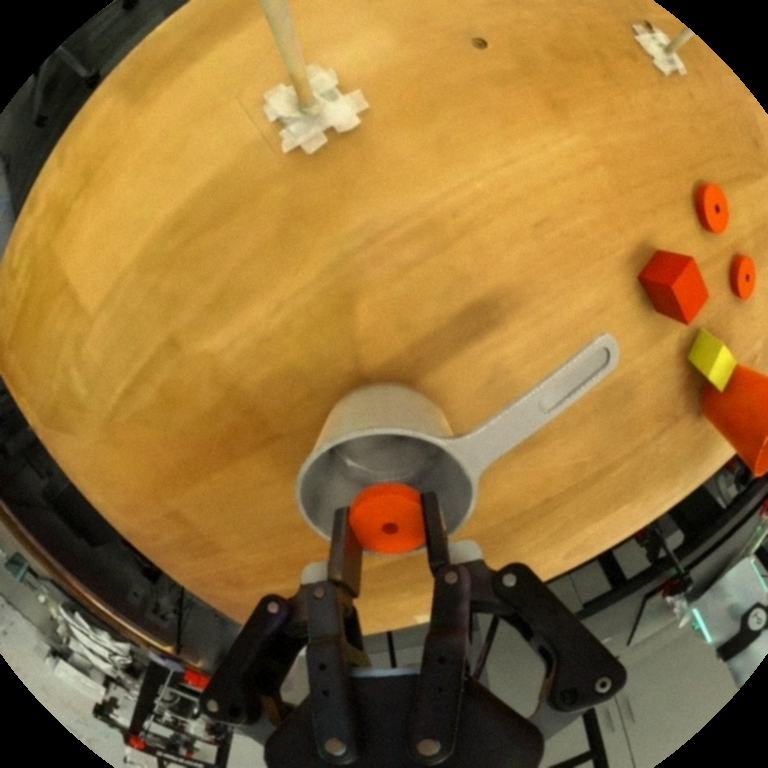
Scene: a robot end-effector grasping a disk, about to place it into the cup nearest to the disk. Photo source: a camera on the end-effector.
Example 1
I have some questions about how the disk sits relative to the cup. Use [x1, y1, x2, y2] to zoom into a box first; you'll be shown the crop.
[240, 280, 570, 610]
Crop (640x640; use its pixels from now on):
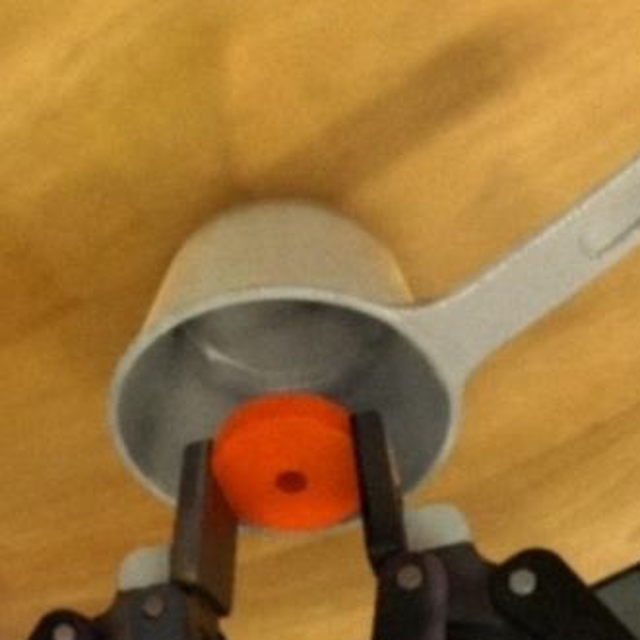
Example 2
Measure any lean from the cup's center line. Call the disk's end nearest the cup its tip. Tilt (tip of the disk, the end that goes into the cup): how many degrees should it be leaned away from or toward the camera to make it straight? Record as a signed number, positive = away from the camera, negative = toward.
-6°
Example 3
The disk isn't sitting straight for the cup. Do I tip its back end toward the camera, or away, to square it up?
Away
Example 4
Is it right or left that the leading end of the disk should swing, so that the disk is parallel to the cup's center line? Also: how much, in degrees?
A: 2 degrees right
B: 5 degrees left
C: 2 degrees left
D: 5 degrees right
C
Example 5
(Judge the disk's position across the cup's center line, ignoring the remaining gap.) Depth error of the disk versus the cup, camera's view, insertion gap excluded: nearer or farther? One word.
farther
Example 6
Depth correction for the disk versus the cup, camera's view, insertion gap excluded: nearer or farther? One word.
nearer
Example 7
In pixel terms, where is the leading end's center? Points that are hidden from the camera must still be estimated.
[291, 452]
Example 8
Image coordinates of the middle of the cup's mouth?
[283, 436]
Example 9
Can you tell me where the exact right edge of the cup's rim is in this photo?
[448, 431]
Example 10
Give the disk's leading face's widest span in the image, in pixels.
155 px
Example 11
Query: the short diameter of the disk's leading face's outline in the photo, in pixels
112 px
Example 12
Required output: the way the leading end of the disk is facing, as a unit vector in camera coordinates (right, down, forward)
[0.04, -0.33, 0.94]
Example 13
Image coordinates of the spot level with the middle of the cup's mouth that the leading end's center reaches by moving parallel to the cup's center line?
[290, 439]
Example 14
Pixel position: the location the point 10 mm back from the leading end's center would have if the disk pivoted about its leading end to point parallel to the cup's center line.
[291, 484]
